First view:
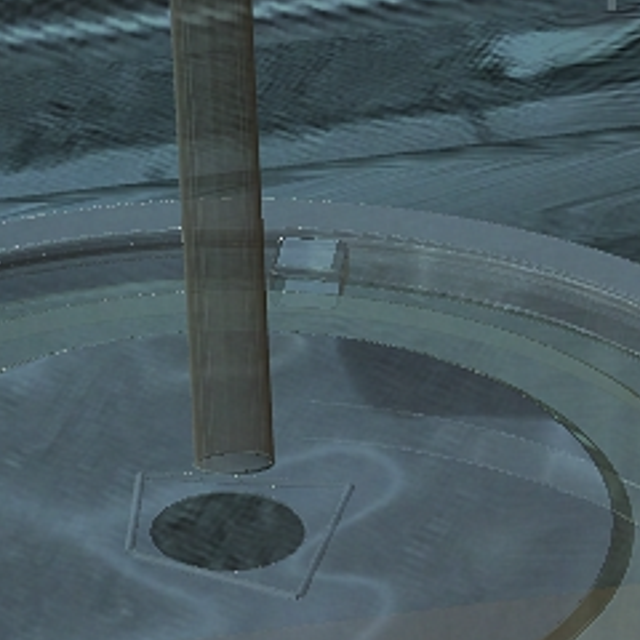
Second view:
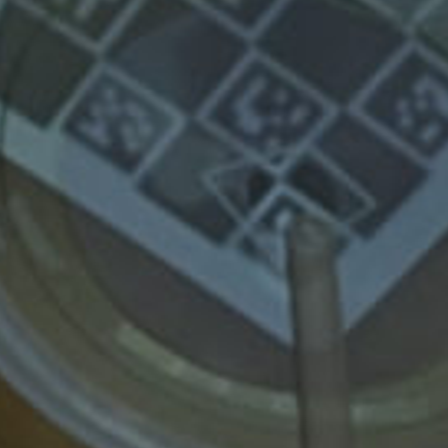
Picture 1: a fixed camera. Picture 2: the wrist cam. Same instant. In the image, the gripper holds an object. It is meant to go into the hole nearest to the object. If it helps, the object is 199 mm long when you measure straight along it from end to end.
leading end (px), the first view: [234, 464]
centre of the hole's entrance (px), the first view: [248, 525]
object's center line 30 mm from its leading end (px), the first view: [213, 61]
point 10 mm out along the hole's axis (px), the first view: [244, 404]
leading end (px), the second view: [308, 232]
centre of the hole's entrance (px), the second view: [281, 205]
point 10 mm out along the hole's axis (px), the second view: [268, 247]
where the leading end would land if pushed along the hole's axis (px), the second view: [311, 220]
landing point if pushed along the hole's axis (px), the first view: [235, 497]
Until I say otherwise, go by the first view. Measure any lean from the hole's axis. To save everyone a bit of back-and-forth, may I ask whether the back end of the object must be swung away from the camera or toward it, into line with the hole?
Toward
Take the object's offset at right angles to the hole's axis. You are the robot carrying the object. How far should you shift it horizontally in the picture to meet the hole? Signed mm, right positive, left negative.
+0.9 mm
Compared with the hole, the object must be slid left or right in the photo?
Right
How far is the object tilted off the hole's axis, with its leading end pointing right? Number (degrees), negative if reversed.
1
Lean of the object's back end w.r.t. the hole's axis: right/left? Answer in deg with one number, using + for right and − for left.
-1
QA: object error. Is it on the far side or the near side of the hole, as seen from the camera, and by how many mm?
Far side, 4.0 mm
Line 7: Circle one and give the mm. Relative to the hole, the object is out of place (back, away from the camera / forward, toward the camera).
Back, away from the camera, 4.0 mm
